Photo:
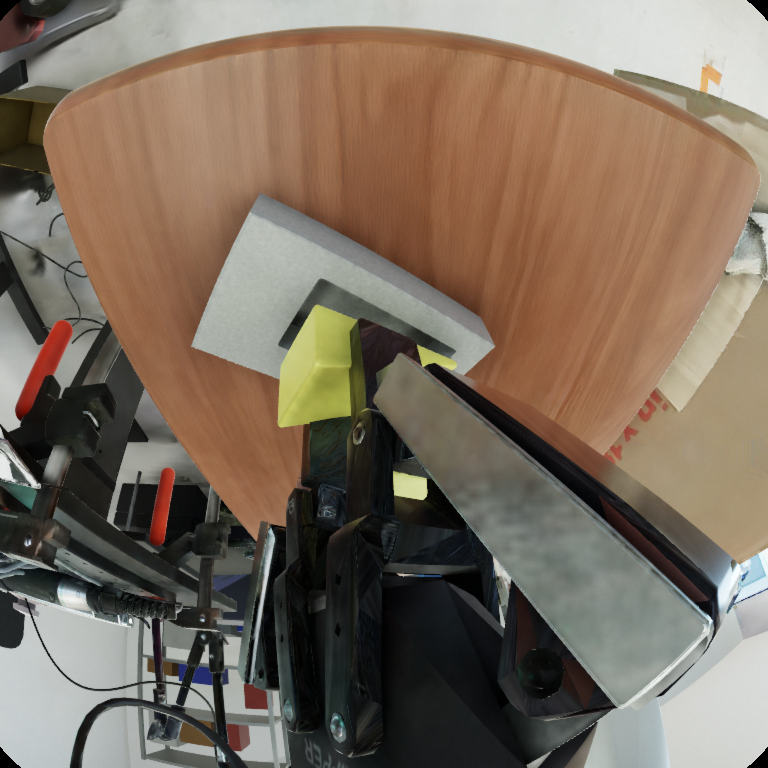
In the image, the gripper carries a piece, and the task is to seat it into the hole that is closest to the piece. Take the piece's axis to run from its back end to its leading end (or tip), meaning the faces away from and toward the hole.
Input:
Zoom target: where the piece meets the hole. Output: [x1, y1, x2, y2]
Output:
[190, 210, 490, 510]
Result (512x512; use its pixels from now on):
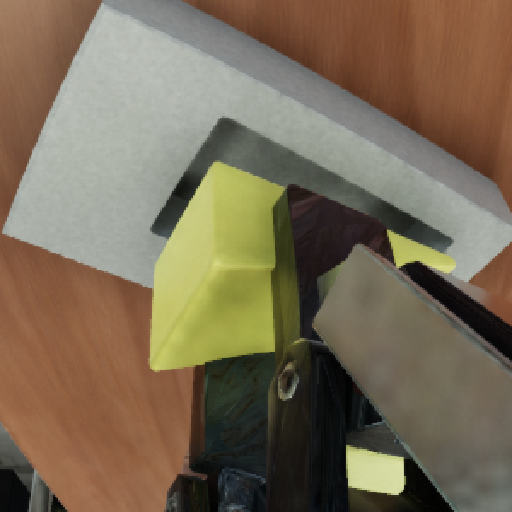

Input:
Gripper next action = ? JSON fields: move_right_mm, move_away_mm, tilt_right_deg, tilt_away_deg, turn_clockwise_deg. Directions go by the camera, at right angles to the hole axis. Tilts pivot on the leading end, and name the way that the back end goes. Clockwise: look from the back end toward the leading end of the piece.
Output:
{"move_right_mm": 0.5, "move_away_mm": 0.7, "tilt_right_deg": -2, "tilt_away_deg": -2, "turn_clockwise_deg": 3}

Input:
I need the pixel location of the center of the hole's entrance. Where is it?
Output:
(309, 233)

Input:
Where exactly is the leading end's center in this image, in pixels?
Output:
(311, 258)

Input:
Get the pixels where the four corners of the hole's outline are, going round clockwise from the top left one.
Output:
(222, 115), (458, 237), (372, 319), (147, 231)

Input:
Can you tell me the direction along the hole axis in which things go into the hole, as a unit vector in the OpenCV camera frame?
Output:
[-0.13, -0.73, 0.67]

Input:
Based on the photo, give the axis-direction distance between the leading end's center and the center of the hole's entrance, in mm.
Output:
8.8

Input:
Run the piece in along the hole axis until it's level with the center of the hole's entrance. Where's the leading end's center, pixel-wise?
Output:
(307, 230)

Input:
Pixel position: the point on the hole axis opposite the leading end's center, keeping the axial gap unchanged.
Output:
(313, 260)
